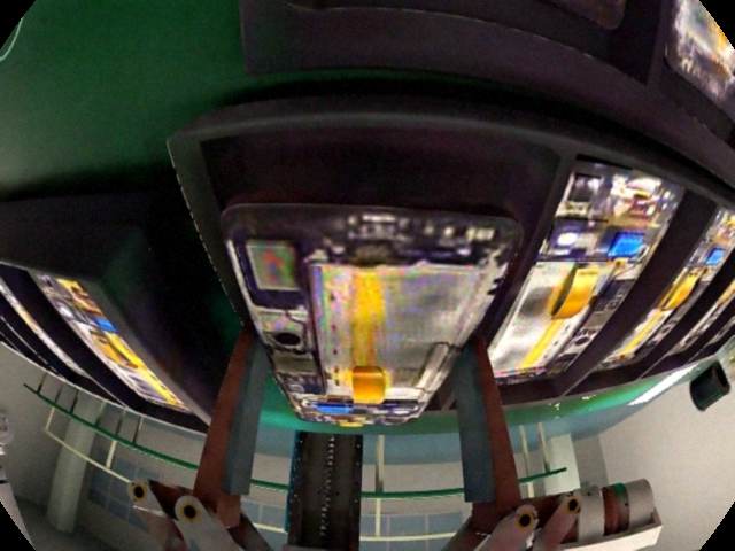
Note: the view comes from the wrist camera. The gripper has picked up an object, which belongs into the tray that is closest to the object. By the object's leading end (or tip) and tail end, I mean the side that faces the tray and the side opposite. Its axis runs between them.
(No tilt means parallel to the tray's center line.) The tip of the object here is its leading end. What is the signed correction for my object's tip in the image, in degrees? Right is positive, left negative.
2°

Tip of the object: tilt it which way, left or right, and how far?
2° to the right

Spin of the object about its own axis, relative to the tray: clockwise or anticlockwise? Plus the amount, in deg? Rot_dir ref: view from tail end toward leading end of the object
3° clockwise

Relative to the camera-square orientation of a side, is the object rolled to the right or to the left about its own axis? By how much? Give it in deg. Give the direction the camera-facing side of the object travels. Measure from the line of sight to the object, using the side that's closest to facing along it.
2° right

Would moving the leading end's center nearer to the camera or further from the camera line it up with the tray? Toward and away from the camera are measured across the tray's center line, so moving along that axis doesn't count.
nearer
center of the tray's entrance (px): [376, 344]
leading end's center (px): [361, 361]
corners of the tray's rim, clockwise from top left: [197, 140], [565, 148], [441, 410], [305, 407]
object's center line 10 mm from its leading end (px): [361, 383]
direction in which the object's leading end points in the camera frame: [0.00, -0.71, 0.70]
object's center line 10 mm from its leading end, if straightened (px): [360, 383]
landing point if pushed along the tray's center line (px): [362, 352]
